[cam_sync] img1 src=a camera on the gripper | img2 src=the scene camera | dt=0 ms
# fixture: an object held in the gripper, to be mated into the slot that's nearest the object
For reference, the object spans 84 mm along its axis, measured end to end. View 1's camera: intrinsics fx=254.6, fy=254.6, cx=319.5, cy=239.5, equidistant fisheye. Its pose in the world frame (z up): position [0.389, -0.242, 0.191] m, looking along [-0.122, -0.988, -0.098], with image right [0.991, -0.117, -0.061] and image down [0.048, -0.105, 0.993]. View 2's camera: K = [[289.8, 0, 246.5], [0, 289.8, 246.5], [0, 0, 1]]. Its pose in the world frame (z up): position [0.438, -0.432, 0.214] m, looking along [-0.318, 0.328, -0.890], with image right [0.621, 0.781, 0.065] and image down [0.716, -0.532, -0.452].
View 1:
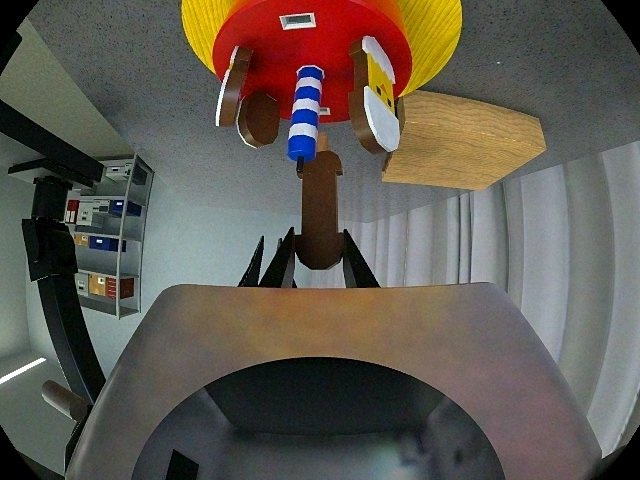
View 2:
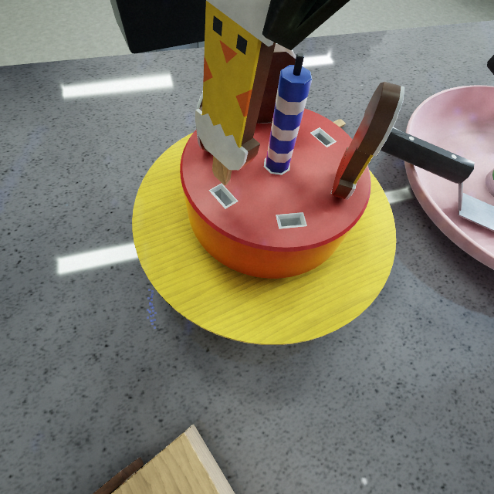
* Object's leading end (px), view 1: [320, 132]
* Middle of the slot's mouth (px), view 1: [318, 111]
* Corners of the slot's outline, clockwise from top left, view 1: [309, 109], [327, 108], [328, 113], [310, 114]
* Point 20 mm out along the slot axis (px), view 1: [316, 137]
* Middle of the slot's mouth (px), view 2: [223, 195]
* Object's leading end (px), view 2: [220, 180]
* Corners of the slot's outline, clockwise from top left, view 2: [211, 190], [221, 185], [235, 200], [225, 206]
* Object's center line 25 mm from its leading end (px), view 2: [226, 137]
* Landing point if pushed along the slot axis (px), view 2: [220, 199]
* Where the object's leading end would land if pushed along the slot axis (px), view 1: [321, 113]

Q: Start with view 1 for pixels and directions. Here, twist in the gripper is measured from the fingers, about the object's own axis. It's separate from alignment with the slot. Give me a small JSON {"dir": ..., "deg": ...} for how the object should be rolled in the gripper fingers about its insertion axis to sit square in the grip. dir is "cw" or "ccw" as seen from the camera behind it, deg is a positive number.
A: {"dir": "cw", "deg": 14}

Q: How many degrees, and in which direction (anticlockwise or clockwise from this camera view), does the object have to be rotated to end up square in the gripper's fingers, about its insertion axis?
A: 14°, clockwise

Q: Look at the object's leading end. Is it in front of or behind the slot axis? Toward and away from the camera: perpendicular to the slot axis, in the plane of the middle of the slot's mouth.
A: Behind

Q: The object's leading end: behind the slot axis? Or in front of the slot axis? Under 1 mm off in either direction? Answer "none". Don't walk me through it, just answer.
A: Behind

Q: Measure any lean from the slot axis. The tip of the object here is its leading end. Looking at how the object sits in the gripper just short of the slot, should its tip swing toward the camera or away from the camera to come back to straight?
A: Its tip should swing 5° toward the camera.
